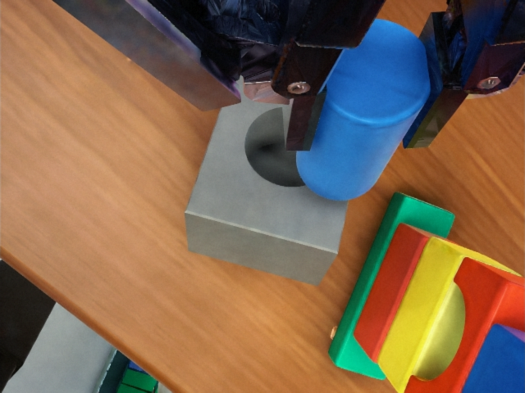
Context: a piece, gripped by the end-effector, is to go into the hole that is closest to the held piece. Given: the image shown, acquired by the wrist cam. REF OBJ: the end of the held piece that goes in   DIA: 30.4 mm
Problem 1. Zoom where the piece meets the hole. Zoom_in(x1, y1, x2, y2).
zoom_in(140, 0, 460, 320)
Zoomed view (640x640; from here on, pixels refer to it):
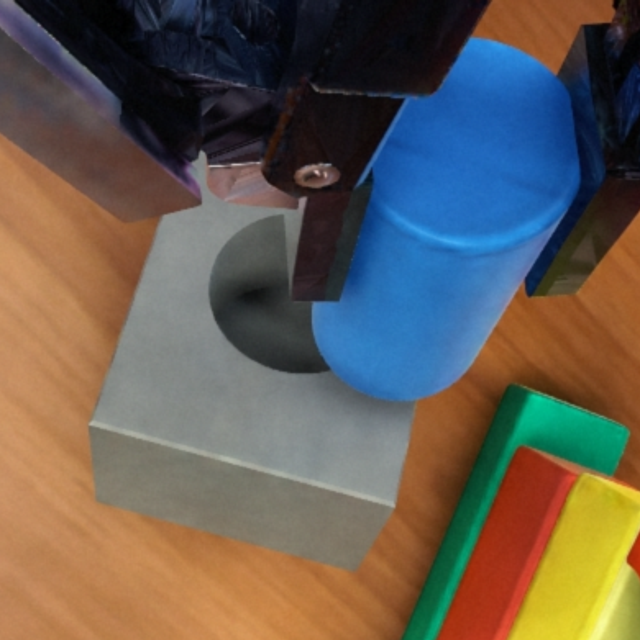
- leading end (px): [397, 319]
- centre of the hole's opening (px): [299, 290]
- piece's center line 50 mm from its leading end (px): [453, 181]
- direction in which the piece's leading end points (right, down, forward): [-0.02, 0.30, 0.95]
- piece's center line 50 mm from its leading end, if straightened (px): [473, 141]
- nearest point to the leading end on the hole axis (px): [302, 280]
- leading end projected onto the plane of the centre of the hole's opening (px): [392, 329]

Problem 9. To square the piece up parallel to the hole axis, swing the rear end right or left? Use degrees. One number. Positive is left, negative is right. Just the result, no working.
-1

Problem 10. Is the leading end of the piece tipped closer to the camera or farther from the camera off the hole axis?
farther

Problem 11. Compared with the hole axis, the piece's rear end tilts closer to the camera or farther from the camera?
closer

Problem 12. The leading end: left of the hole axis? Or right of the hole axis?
right

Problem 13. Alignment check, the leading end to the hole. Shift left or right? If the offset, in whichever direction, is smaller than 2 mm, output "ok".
left

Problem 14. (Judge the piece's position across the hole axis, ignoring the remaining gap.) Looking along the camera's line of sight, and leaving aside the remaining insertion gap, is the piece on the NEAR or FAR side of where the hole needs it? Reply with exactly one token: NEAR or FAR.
NEAR

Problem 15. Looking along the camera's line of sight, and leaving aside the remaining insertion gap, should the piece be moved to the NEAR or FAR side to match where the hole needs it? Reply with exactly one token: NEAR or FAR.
FAR
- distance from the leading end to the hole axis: 17.8 mm
